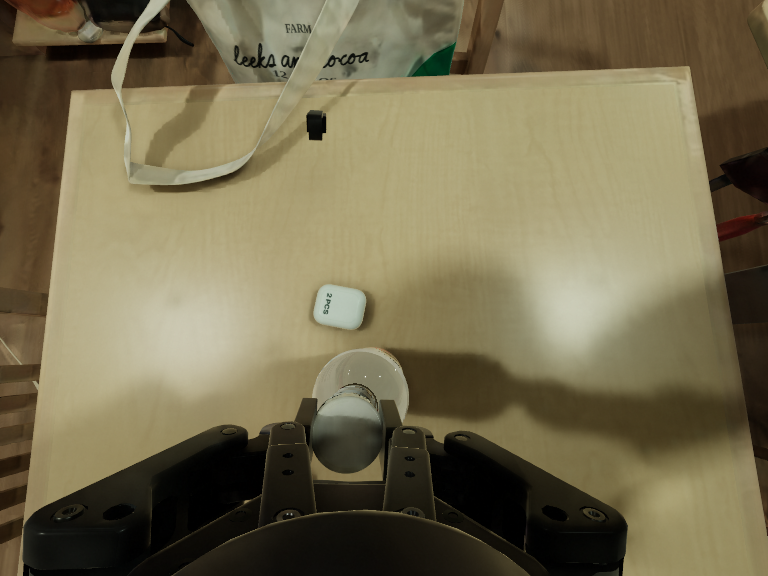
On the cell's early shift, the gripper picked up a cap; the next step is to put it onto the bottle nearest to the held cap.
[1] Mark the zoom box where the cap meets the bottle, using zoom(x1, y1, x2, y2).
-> zoom(280, 350, 400, 470)
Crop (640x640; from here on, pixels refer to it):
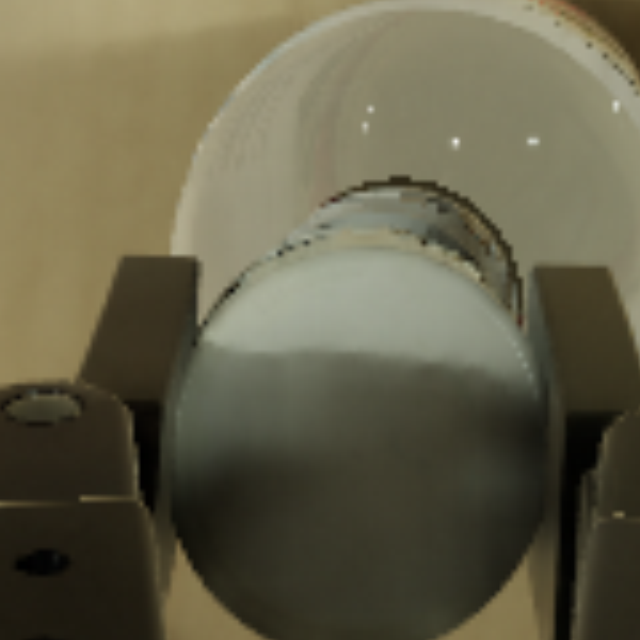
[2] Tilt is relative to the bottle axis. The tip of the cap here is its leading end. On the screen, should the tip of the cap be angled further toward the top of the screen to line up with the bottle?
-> Yes
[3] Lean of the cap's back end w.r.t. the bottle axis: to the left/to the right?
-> Right
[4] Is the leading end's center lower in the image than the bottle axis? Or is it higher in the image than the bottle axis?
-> Lower
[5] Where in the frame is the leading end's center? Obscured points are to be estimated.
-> (358, 410)
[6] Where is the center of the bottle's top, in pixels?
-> (375, 343)
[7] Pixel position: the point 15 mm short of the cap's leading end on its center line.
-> (360, 435)
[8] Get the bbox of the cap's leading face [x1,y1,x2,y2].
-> [177, 225, 536, 604]
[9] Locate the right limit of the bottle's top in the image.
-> (505, 344)
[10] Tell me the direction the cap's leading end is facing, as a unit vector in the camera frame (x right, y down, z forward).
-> [-0.11, 0.23, 0.97]
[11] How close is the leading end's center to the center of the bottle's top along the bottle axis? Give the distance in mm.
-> Can't tell exactly from nearly end-on: about 6 to 28 mm. A side view would help.
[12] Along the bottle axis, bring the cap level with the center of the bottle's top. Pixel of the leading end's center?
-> (376, 379)
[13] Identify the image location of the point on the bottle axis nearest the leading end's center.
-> (358, 372)
